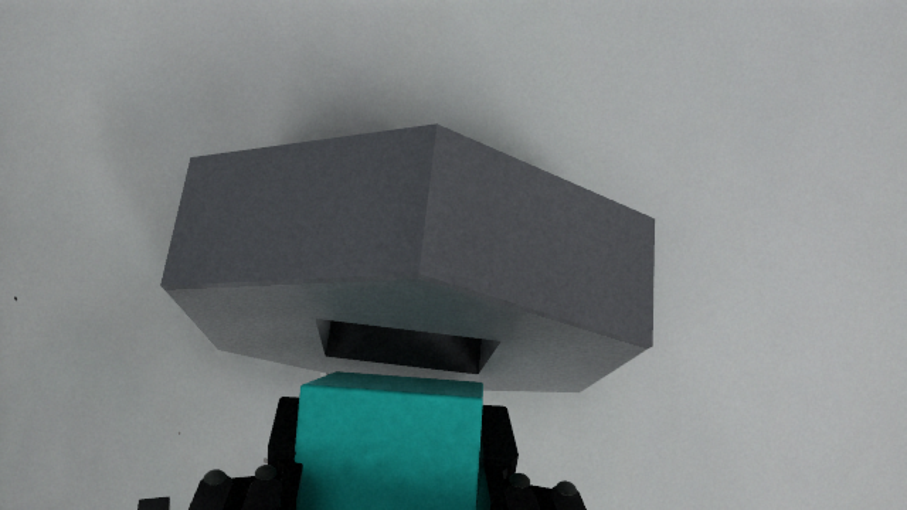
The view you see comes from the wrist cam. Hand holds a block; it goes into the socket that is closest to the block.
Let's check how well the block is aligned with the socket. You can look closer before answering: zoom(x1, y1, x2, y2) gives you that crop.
zoom(210, 150, 570, 510)
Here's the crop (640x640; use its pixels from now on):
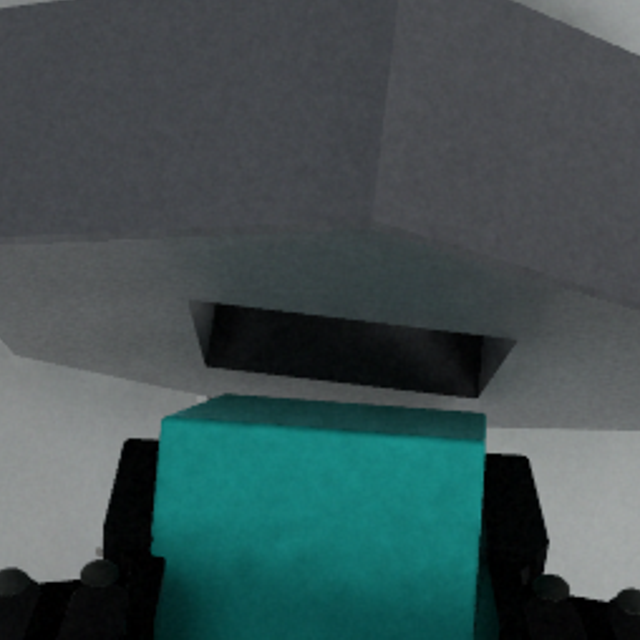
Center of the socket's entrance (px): (347, 354)
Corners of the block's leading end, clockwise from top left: (159, 415), (222, 392), (487, 412), (486, 440)
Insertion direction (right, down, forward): [0.10, -0.94, 0.33]
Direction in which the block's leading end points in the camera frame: [0.07, -0.99, 0.07]
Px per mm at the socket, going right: 7.3
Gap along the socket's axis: 8 mm
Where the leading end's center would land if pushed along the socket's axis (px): (347, 354)
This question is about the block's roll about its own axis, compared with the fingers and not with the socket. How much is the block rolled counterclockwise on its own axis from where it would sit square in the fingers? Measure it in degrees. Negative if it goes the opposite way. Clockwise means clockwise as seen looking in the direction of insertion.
9
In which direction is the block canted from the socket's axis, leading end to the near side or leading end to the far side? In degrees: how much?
Near side, 15 deg
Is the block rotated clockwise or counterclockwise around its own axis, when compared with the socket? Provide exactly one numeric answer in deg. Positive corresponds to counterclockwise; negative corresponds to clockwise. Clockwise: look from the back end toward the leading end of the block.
7
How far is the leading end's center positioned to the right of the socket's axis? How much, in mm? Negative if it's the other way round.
0
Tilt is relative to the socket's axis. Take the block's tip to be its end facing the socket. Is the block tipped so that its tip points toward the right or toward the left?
Its tip points toward the left.
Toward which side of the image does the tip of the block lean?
Left
